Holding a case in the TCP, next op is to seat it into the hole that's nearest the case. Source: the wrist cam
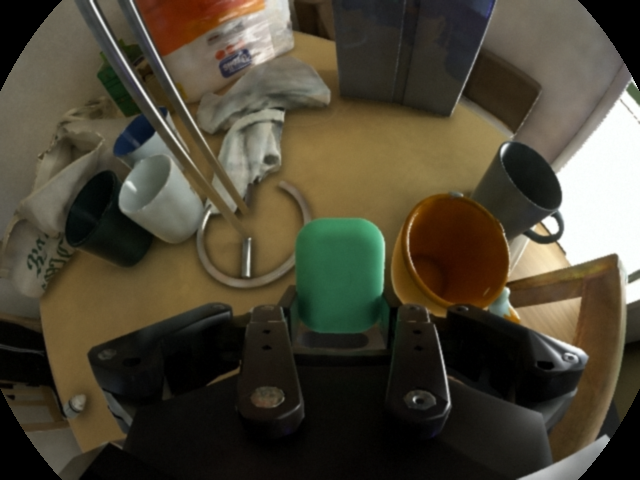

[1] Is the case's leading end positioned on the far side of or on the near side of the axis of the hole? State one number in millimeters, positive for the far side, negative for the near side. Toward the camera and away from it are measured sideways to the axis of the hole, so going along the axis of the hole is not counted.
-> -26

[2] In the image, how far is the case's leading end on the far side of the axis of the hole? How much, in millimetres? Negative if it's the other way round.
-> -26

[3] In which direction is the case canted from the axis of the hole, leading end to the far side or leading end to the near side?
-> far side

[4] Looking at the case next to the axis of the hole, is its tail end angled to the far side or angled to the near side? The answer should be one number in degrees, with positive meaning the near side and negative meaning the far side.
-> 3

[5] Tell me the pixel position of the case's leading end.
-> (338, 330)

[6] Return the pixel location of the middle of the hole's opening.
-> (332, 339)

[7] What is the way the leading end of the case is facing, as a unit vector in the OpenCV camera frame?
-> [0.01, 0.99, 0.11]

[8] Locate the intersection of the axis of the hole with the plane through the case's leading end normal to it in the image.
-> (333, 313)

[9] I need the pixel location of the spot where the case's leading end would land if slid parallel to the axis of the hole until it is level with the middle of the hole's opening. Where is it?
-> (337, 359)
